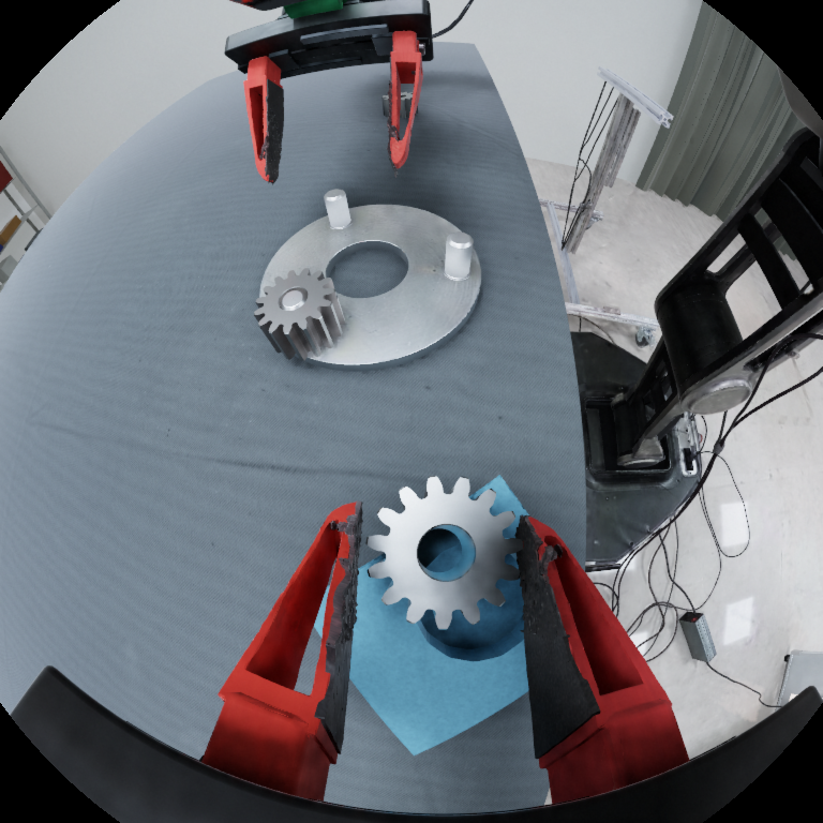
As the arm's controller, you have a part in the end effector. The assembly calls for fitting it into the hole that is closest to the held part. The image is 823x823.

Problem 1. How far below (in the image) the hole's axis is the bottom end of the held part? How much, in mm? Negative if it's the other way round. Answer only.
-19.0
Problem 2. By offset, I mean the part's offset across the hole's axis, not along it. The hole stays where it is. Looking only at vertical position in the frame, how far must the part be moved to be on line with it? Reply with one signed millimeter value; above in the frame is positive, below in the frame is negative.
-19.0 mm
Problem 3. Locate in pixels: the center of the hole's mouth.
(478, 602)
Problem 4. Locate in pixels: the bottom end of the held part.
(439, 550)
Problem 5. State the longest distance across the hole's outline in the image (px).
128 px
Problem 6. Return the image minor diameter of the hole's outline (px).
118 px
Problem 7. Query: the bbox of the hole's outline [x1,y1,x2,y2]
[414, 540, 539, 661]
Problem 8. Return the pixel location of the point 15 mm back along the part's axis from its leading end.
(443, 551)
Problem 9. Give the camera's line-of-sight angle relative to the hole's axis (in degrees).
13°
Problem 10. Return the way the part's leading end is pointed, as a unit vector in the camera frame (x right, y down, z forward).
[0.01, 0.37, 0.93]
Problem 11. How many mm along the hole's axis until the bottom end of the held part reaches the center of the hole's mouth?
Can't tell exactly from nearly end-on: roughly 0 to 5 mm. A side view would settle it.
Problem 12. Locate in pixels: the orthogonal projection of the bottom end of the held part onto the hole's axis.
(480, 604)
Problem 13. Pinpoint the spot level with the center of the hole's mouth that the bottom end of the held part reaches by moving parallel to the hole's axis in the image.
(439, 550)
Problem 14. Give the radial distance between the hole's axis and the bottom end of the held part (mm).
23.3 mm
